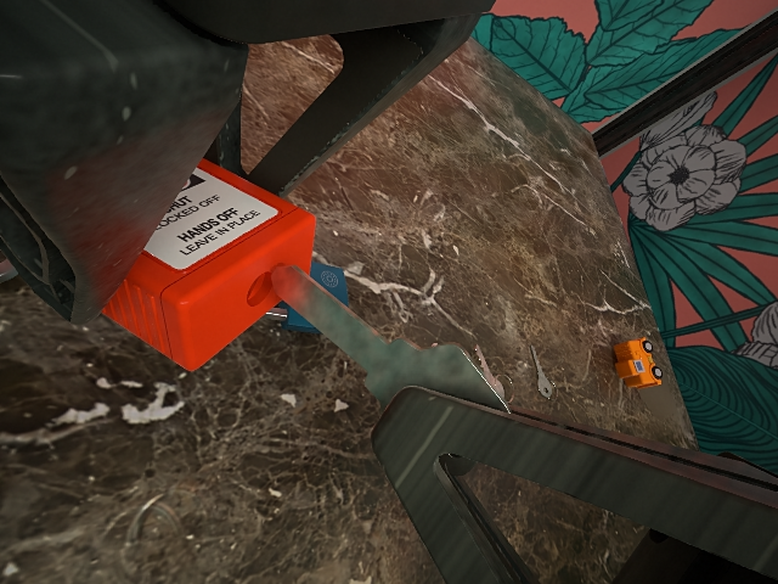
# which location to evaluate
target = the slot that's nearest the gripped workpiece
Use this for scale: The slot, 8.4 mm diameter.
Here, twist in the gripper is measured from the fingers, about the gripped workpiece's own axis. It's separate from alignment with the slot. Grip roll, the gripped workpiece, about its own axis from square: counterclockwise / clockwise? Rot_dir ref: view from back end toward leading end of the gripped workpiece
counterclockwise
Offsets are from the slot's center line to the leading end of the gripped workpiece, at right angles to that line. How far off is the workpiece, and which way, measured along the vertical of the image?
4.9 mm toward the top
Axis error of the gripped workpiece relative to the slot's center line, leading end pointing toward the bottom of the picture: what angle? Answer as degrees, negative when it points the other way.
-9.4
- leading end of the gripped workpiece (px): (275,270)
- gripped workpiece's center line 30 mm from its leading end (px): (384,361)
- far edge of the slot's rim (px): (268,293)
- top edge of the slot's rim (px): (270,272)
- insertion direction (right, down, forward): [-0.86, -0.46, 0.23]
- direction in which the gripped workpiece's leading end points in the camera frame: [-0.77, -0.61, 0.19]
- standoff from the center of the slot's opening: 1.3 mm
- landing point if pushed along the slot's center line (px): (270,268)
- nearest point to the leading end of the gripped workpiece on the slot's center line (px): (265,291)
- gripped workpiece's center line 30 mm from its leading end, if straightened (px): (397,339)
